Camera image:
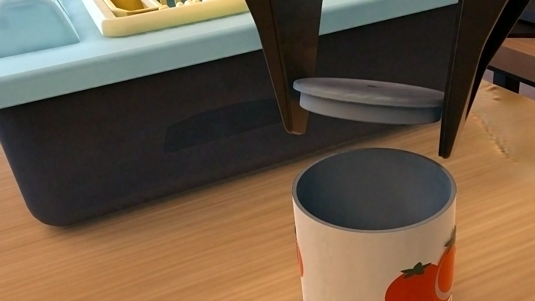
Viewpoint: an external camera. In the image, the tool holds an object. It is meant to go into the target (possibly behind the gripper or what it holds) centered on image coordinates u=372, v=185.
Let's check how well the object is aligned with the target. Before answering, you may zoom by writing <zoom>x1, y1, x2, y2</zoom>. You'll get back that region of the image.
<zoom>230, 0, 520, 290</zoom>
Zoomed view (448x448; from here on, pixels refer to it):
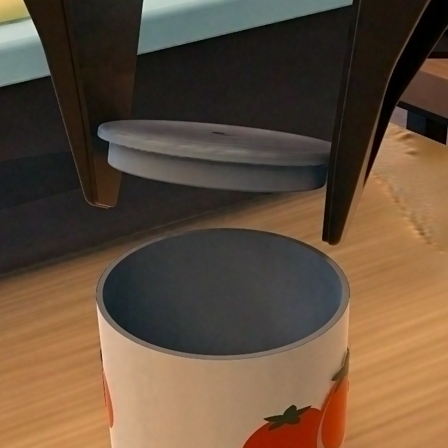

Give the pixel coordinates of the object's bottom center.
[214, 171]

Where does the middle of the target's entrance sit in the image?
[219, 286]

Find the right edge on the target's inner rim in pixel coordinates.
[342, 283]

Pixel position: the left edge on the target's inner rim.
[102, 288]

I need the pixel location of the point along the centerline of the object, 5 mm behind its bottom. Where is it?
[217, 146]

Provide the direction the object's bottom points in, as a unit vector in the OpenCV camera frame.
[-0.08, 0.97, 0.23]

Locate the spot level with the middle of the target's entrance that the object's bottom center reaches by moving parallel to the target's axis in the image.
[216, 230]

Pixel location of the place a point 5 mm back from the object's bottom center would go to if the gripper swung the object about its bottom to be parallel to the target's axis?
[213, 147]

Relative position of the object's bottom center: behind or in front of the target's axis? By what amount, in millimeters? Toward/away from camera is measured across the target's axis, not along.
Behind, 21 mm

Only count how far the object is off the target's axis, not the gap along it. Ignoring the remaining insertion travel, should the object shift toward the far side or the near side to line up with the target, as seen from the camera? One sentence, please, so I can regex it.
It should shift toward the near side.

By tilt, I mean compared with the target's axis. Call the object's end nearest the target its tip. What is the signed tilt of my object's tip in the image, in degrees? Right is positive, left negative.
-8°

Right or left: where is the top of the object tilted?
right

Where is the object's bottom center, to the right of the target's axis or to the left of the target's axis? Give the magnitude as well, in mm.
0 mm

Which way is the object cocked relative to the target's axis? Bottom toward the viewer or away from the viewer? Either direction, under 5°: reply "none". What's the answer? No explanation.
Toward

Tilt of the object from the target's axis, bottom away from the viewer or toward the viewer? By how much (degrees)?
Toward, 16°

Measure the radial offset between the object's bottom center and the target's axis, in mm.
21 mm
